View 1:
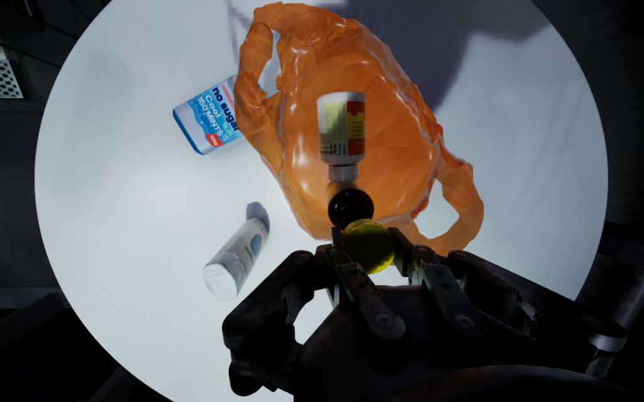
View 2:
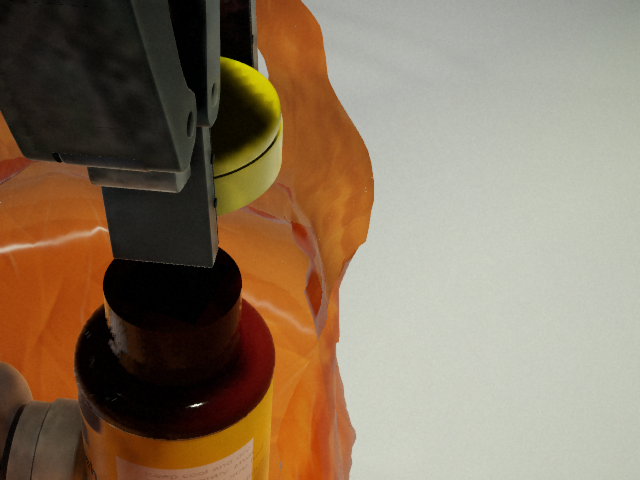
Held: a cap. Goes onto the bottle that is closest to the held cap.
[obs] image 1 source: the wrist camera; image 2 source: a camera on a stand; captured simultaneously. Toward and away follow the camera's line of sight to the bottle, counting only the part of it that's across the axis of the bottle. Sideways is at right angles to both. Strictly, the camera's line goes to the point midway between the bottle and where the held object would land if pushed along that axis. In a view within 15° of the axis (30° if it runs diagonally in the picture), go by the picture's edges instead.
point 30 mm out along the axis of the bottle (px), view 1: (360, 234)
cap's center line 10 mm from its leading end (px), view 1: (367, 248)
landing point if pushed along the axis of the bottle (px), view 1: (357, 223)
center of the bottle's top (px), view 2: (172, 282)
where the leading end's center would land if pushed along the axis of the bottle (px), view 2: (192, 277)
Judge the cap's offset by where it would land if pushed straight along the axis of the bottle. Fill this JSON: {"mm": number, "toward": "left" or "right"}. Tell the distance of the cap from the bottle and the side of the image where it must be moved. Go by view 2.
{"mm": 5, "toward": "left"}
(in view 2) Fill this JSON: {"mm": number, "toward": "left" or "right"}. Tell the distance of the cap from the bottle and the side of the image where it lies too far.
{"mm": 5, "toward": "right"}
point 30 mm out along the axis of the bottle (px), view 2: (169, 185)
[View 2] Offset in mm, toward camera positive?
-1 mm
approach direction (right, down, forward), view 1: [0.00, -0.30, 0.95]
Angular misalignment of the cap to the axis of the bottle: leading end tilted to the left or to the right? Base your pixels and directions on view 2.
right
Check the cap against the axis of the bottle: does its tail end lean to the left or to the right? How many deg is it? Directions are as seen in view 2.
3.7 degrees left
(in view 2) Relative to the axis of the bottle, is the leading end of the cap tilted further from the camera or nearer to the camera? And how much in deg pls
0.9 degrees nearer
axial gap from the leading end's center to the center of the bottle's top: 36 mm
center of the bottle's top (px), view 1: (354, 219)
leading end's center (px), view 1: (364, 242)
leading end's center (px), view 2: (190, 159)
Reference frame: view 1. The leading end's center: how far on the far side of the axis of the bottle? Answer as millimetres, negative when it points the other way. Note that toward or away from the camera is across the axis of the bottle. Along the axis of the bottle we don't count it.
+5
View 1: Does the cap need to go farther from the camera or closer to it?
Closer to the camera, by 5 mm.
